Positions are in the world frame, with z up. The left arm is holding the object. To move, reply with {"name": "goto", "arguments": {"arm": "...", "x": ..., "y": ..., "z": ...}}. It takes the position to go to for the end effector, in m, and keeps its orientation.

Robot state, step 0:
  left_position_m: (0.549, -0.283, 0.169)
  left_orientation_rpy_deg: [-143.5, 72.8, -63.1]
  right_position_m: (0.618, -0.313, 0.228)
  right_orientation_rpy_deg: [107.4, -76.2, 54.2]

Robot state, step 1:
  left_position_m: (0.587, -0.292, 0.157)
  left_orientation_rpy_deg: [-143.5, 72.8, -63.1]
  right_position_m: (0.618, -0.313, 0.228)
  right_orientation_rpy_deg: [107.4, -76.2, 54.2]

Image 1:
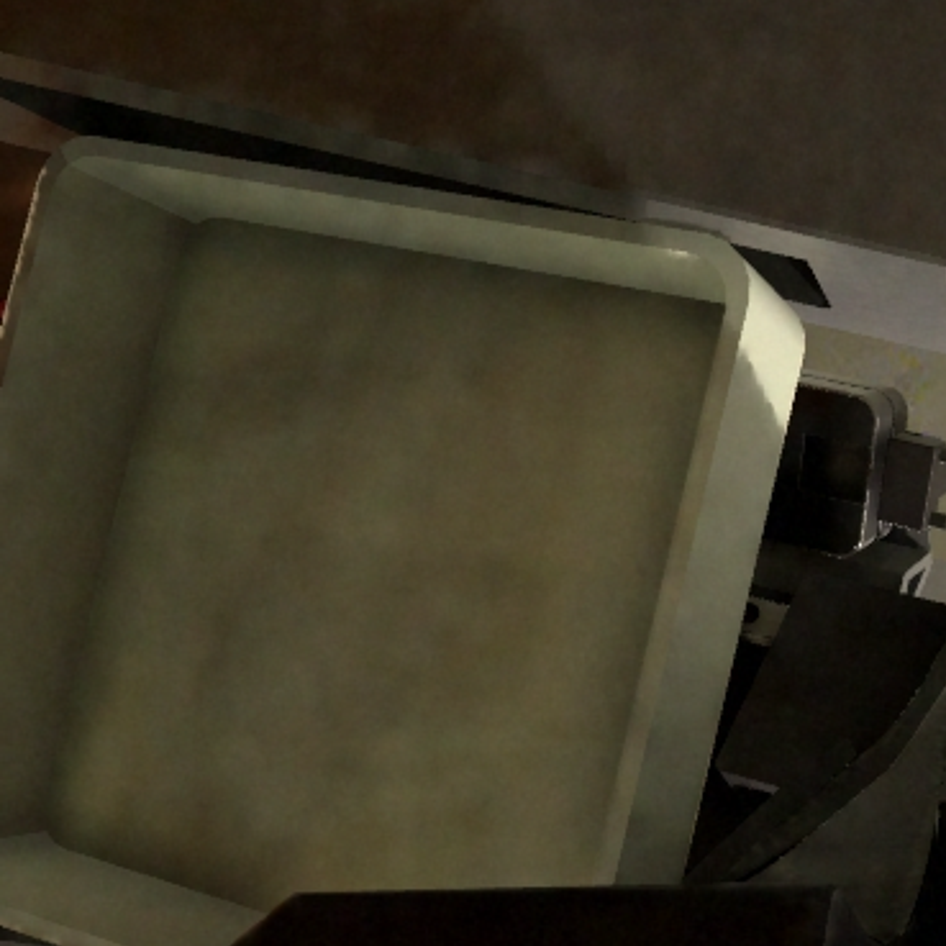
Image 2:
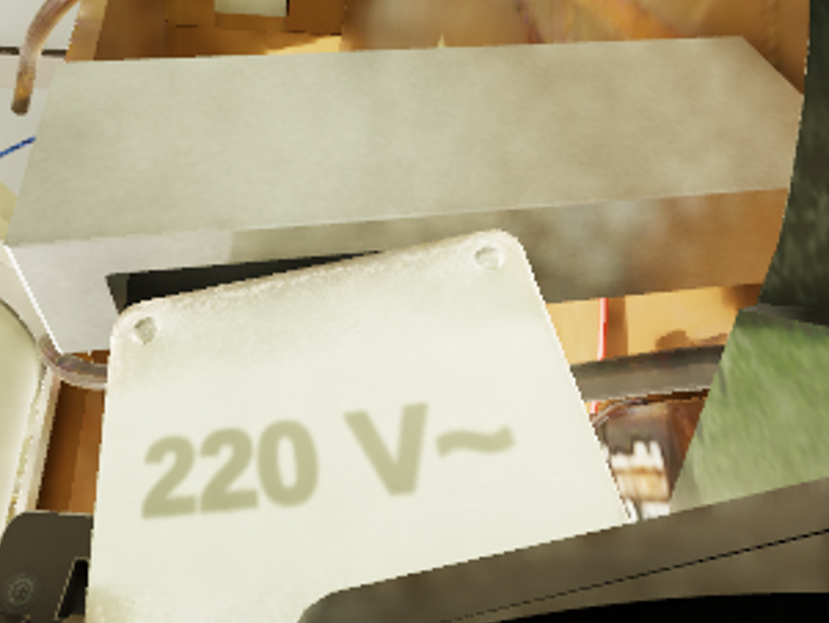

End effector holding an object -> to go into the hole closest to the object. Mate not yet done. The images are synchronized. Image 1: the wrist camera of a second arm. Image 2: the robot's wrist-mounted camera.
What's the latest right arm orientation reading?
[107.4, -76.2, 54.2]
